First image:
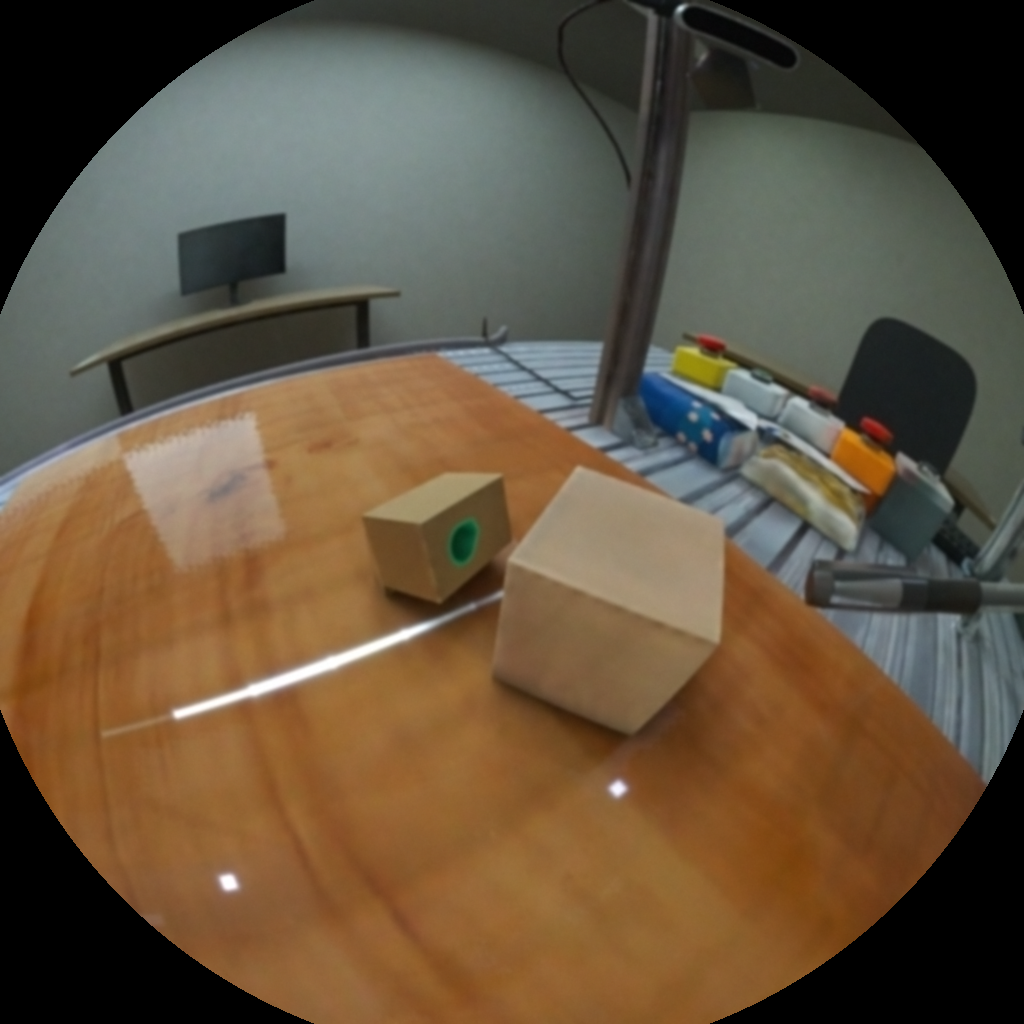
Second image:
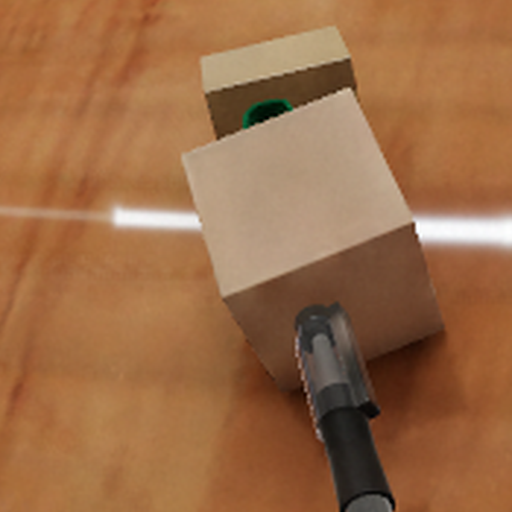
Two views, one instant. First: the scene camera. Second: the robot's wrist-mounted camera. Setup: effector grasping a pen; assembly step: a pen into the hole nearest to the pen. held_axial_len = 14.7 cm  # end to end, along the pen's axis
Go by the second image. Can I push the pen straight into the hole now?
Yes. It's lined up and straight, so guide it straight in.
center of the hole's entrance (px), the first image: (464, 541)
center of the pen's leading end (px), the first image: (808, 583)
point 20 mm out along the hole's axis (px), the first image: (508, 547)
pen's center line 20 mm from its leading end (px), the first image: (866, 587)
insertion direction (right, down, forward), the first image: [-0.85, -0.07, 0.52]
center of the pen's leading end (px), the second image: (318, 318)
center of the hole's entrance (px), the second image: (269, 119)
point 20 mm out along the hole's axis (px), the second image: (275, 144)
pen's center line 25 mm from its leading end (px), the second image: (336, 380)
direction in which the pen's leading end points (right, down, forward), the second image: [-0.16, -0.41, 0.90]
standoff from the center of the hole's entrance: 120.4 mm
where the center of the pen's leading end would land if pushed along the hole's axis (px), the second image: (269, 119)
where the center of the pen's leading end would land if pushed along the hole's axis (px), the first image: (464, 541)
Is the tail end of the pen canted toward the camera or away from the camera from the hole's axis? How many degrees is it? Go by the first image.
1° away
